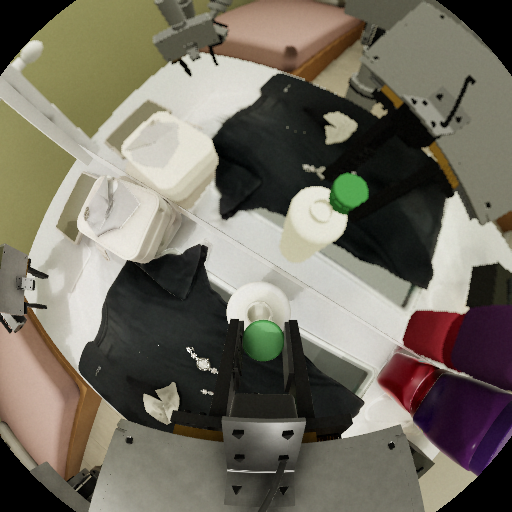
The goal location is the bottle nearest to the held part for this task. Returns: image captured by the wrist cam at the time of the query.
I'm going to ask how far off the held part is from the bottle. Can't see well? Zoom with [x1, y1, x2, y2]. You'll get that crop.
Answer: [240, 270, 340, 370]
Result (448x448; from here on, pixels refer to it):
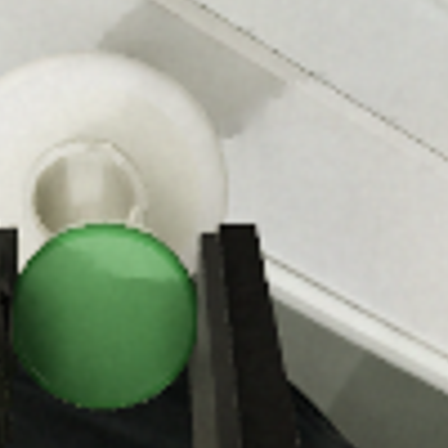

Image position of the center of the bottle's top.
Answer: (83,203)

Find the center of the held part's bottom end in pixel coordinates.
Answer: (104,299)

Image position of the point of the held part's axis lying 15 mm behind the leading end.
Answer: (104,310)

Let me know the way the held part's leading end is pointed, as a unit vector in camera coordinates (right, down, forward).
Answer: [0.03, 0.25, 0.97]

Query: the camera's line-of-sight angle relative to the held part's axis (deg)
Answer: 7

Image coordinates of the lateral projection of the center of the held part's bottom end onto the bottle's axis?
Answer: (81,216)

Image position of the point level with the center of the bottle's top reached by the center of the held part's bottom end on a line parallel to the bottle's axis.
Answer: (104,279)

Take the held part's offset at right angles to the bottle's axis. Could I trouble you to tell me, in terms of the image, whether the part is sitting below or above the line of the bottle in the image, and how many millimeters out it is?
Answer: Below, 16.3 mm

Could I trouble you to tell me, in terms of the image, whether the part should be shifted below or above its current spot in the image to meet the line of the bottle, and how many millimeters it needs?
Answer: Above, 16.3 mm

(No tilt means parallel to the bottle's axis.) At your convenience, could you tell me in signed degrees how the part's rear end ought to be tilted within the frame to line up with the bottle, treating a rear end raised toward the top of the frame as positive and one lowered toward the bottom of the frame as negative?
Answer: -6°

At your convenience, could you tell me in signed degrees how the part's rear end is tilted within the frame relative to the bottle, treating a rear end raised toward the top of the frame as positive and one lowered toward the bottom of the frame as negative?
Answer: +6°

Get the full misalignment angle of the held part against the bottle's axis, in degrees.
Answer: 6
